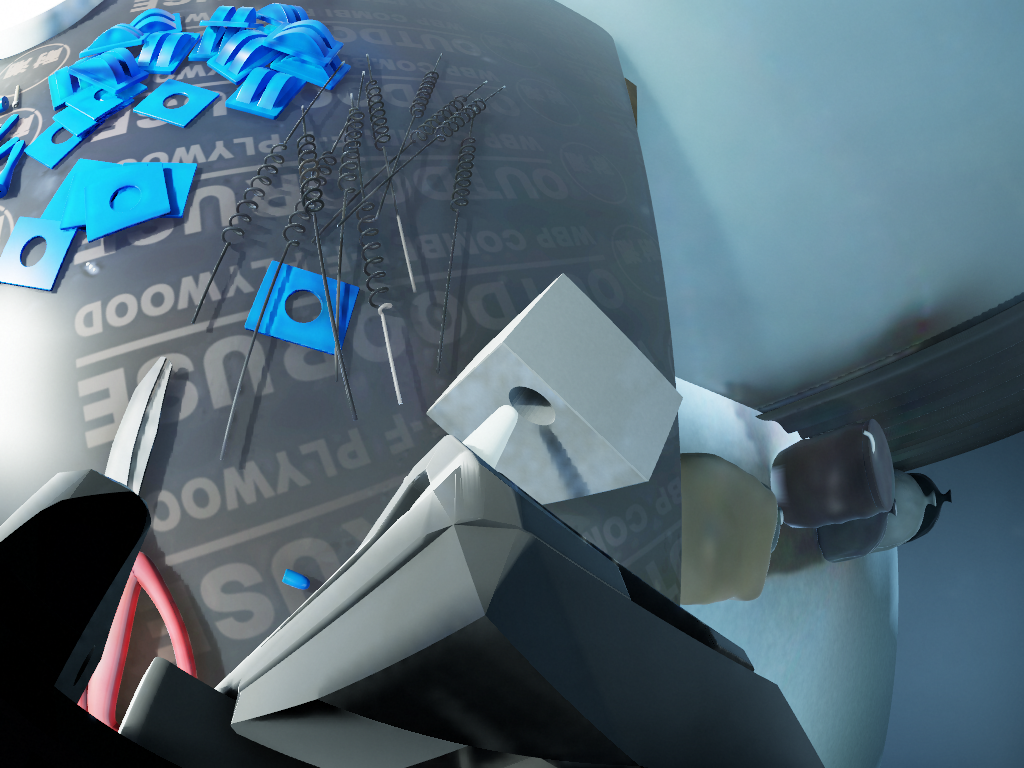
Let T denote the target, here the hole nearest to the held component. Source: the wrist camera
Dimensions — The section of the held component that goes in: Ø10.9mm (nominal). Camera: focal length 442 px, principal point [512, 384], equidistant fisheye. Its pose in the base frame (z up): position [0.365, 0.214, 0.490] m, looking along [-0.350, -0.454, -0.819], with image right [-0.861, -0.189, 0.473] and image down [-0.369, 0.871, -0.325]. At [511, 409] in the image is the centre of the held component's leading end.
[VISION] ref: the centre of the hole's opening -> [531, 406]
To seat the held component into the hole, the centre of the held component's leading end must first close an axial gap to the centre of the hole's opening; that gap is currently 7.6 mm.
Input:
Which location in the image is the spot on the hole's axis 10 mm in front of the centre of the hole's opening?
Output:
[515, 429]

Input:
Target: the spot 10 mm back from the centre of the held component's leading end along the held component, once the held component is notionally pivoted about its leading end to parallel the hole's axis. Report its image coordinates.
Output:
[493, 434]

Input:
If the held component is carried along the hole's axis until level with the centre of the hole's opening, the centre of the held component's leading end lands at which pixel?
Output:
[524, 392]

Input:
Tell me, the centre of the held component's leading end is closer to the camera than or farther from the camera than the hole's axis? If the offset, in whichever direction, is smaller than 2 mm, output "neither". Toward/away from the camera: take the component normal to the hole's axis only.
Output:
closer

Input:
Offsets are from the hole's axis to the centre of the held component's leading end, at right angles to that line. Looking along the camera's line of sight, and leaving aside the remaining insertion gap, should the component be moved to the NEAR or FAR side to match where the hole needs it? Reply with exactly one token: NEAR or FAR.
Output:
FAR

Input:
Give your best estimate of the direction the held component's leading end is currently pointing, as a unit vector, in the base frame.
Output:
[-0.38, -0.92, -0.01]

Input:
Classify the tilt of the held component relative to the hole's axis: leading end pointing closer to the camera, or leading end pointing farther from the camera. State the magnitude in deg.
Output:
0 deg

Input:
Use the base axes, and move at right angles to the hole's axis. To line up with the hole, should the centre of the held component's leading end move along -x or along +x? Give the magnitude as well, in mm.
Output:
4.7 mm -x

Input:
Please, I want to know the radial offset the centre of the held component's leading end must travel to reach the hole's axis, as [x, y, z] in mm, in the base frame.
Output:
[-4.7, 2.0, -2.9]

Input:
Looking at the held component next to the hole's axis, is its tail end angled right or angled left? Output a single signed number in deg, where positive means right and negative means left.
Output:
1

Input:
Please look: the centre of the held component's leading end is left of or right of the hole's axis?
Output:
left

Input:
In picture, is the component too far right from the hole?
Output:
No
